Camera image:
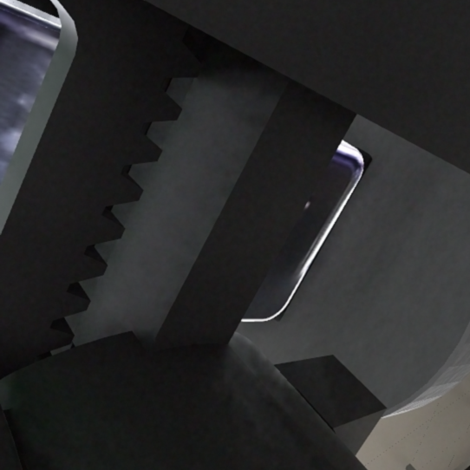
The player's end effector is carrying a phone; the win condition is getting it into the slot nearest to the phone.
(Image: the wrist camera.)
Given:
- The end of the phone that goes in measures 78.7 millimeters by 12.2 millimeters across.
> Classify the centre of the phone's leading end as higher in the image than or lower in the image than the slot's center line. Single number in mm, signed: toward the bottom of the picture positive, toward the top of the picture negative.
0.1
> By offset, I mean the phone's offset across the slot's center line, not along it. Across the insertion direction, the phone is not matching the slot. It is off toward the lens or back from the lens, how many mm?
Toward the lens, 2.3 mm.
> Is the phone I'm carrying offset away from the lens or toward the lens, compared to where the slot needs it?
It's offset toward the lens.
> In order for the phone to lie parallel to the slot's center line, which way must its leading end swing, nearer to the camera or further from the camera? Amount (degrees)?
0 degrees
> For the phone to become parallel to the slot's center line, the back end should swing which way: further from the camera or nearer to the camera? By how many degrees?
0 degrees
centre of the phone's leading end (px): (315, 235)
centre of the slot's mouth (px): (313, 235)
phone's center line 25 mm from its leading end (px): (272, 227)
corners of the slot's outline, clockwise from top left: (350, 142), (373, 157), (278, 323), (260, 304)
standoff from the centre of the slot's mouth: 1.9 mm
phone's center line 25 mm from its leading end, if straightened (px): (273, 228)
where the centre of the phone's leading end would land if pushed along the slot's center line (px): (318, 236)
